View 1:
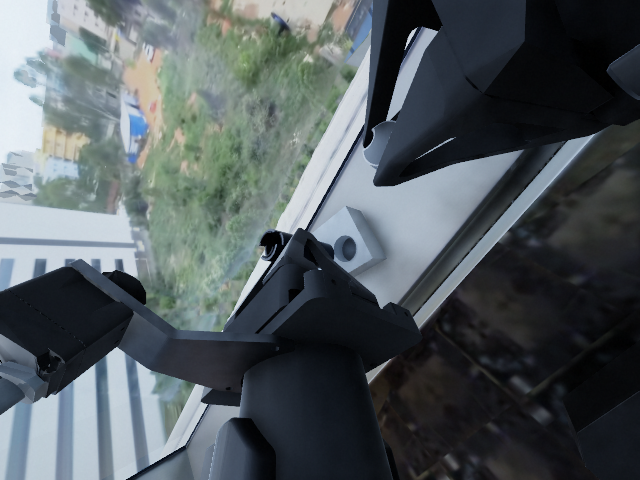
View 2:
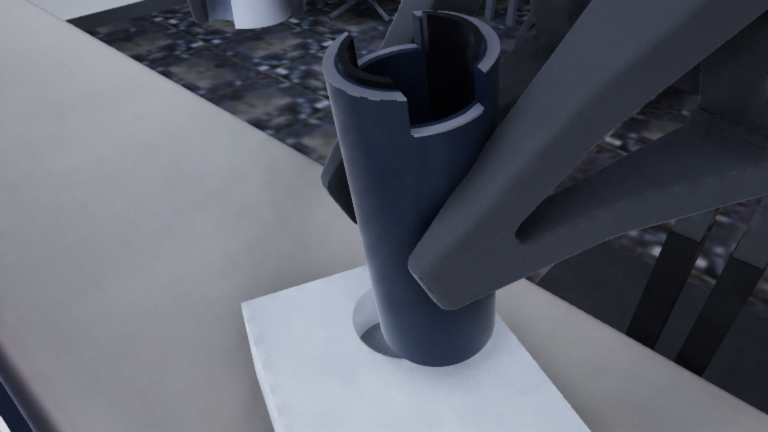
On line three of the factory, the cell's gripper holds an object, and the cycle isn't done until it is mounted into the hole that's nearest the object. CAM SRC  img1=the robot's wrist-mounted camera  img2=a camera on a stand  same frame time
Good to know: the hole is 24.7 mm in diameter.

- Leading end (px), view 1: (325, 256)
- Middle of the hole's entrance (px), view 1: (344, 248)
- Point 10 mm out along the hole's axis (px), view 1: (338, 248)
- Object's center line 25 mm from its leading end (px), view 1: (304, 252)
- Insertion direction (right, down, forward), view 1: [0.63, 0.07, 0.77]
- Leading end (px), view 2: (437, 318)
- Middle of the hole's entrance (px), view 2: (403, 316)
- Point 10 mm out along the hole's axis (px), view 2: (405, 287)
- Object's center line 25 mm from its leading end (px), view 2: (428, 234)
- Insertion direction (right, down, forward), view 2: [-0.01, 0.78, 0.63]
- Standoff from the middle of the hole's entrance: 13.9 mm
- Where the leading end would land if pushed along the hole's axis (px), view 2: (433, 360)
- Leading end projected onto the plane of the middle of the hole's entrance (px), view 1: (334, 256)

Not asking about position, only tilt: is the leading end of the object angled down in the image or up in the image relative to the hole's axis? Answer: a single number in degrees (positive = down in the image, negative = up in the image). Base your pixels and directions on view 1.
7.0

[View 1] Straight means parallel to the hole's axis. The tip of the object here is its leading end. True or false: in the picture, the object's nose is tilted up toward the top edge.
False

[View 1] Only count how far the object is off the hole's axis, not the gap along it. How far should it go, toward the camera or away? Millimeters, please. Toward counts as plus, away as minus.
+11.7 mm

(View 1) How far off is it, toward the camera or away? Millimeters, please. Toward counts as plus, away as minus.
-11.7 mm

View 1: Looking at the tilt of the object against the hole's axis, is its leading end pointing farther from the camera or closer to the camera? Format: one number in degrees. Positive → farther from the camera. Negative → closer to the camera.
-6.2

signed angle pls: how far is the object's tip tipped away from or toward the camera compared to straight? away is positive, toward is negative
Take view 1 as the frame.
-6.2°

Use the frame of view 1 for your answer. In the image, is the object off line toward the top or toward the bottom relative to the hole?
Toward the bottom

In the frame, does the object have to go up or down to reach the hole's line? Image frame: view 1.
It has to go up in the frame.
